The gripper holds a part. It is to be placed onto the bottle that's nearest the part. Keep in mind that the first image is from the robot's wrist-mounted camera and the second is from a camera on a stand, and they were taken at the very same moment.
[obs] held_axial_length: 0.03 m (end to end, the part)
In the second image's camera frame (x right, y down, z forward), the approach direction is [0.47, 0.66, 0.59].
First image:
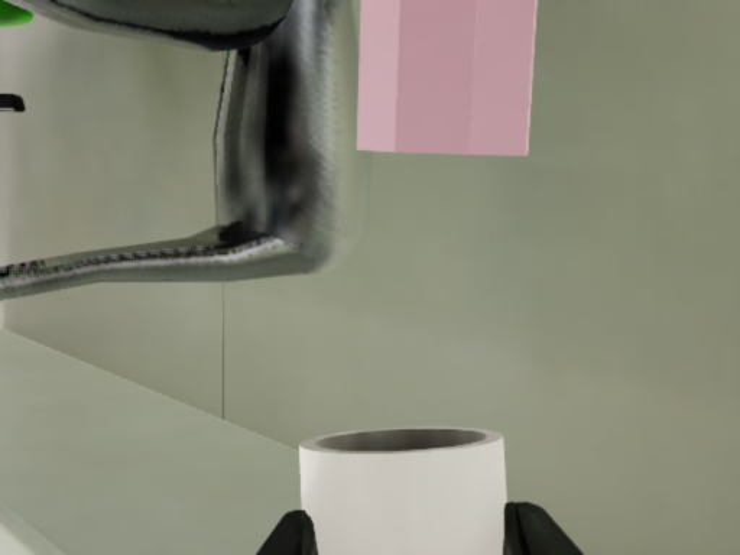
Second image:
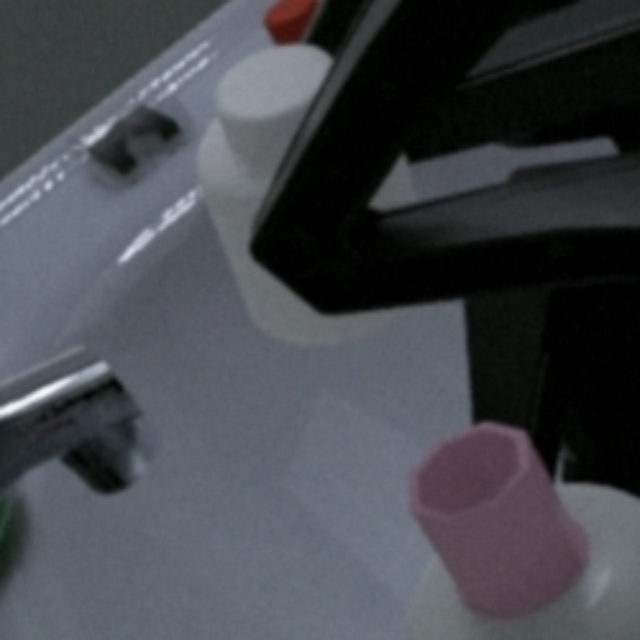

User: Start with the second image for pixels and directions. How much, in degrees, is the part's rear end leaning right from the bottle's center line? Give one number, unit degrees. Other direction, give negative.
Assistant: 9
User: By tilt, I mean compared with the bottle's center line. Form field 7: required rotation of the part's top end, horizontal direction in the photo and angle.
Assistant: Left, 9°
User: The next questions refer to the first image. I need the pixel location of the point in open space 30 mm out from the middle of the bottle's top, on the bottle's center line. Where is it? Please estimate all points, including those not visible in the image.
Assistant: x=433, y=425
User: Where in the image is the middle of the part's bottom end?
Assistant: x=400, y=438
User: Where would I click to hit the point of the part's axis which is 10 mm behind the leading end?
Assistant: x=405, y=526
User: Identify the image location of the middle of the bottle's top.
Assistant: x=444, y=152
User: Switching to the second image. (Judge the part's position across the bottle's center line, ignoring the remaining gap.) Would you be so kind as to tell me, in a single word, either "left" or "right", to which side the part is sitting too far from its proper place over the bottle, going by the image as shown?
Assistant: left
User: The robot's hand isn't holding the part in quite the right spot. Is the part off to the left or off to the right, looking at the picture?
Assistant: It's off to the left.
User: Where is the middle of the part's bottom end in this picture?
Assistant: x=337, y=277
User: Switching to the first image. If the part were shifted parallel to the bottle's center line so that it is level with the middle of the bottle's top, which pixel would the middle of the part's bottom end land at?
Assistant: x=410, y=151
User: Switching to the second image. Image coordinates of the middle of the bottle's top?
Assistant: x=467, y=471
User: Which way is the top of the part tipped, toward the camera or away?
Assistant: toward
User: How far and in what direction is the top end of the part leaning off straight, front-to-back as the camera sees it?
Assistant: 10° toward the camera
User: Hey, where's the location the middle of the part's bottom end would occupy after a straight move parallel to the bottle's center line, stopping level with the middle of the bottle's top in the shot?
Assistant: x=443, y=459
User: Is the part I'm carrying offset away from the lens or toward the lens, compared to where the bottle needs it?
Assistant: It's offset away from the lens.
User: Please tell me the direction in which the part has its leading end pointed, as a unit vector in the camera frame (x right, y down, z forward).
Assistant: [0.27, 0.62, 0.73]
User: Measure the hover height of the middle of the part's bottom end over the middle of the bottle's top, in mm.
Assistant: 33.1
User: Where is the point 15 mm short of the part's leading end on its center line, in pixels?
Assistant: x=306, y=183
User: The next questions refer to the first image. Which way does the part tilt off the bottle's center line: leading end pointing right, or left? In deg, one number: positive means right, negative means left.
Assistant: -5
